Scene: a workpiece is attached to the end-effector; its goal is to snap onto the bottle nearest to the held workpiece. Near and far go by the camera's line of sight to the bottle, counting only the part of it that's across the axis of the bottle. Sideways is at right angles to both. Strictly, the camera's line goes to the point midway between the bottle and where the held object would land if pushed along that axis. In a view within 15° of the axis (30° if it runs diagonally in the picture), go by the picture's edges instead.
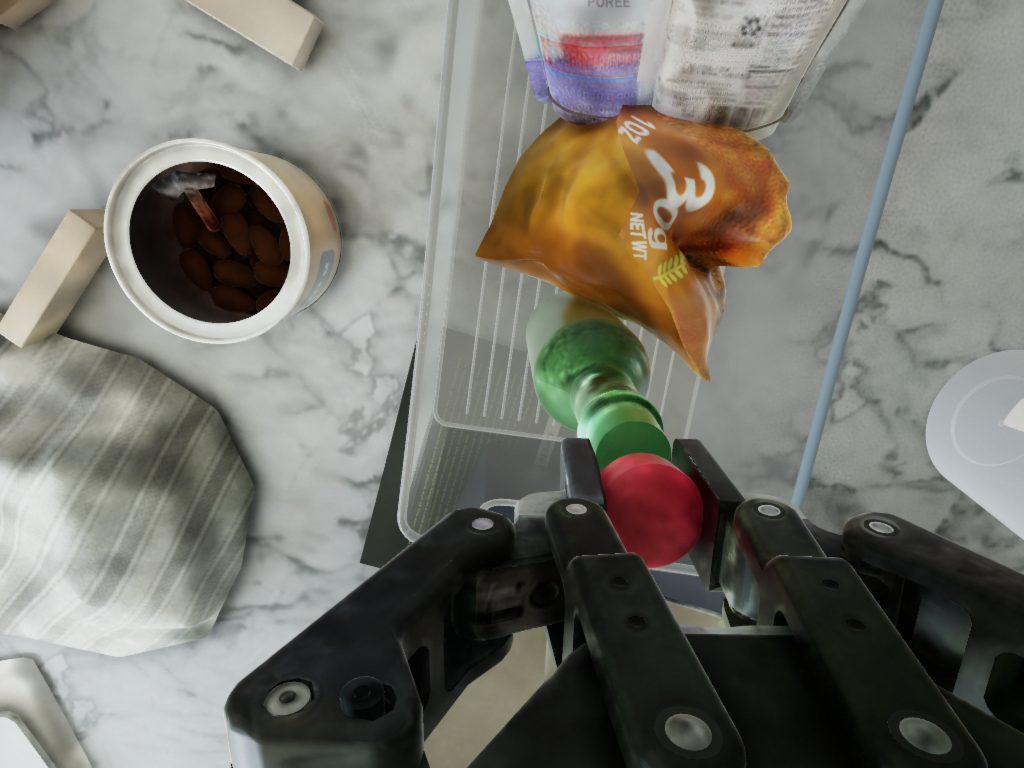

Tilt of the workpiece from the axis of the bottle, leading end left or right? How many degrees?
Left, 5 degrees
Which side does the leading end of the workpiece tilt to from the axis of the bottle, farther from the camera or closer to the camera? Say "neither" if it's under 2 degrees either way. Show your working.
If it were straight, the workpiece would be seen about 28° from end-on
It's seen about 20° from end-on
Its rear end leans 28 - 20 = 8° closer to the camera, so its leading end points farther from the camera
=> Farther
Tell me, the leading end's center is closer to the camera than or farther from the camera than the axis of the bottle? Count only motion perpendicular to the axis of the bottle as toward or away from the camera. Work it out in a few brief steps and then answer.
Leading end at (639, 501), bottle at (633, 457)
Gap along the axis ≈ 22.2 mm
Pushed straight on, it lands at (622, 465)
Its miss has a component of 2.4 px farther from the camera
Scale that way ≈ 3.36 px/mm
Offset = 2.4 / 3.36 = 0.7 mm
=> Farther
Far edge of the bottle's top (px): (648, 489)
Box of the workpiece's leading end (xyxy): [589, 452, 688, 548]
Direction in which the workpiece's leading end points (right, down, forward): [-0.03, -0.10, 0.99]
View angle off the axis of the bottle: 25 degrees
